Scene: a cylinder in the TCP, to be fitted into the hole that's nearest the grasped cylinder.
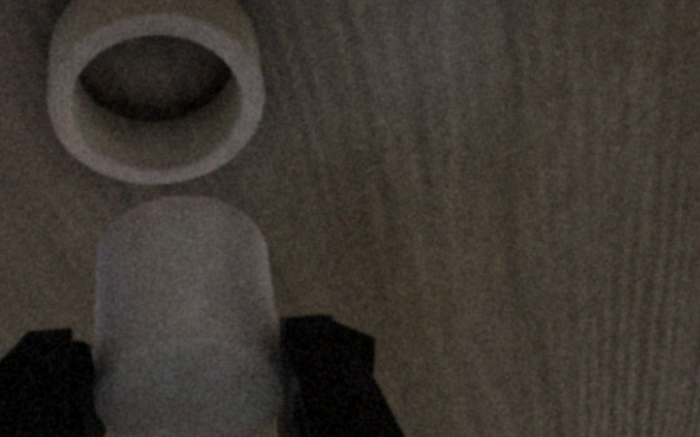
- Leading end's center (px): [181, 259]
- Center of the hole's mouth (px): [156, 108]
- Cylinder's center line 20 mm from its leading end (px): [186, 350]
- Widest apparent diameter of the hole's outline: 169 px
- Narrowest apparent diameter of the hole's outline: 133 px
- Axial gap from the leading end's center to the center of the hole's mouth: 35.2 mm
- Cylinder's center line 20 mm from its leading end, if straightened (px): [188, 355]
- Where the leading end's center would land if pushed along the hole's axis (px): [172, 120]
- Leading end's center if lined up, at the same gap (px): [163, 247]
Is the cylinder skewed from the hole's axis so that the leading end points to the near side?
No
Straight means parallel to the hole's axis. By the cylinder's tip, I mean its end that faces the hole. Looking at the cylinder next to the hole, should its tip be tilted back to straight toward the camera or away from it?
Its tip should be tilted back toward the camera.
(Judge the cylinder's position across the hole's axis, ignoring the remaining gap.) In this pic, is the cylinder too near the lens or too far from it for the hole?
Too far
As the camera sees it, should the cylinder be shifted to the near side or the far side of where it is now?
the near side
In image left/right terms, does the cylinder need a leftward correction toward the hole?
Yes
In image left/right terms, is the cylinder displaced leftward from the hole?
No
